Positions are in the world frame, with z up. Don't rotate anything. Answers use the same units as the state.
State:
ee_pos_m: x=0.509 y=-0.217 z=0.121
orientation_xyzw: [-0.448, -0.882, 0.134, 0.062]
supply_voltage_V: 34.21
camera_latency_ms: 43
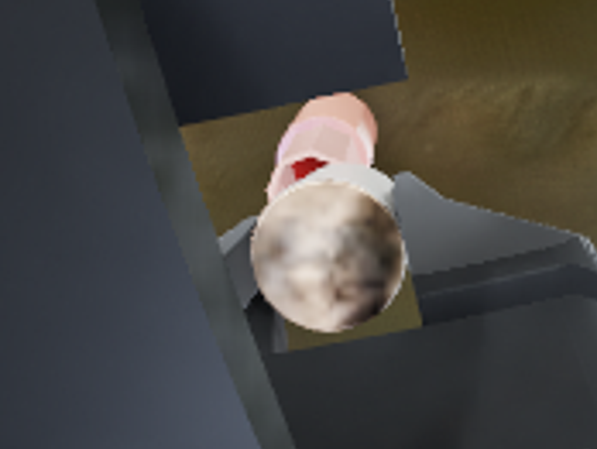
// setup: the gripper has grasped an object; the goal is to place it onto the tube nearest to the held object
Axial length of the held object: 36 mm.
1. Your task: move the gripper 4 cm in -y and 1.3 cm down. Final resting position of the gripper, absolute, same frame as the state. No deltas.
x=0.509 y=-0.257 z=0.108
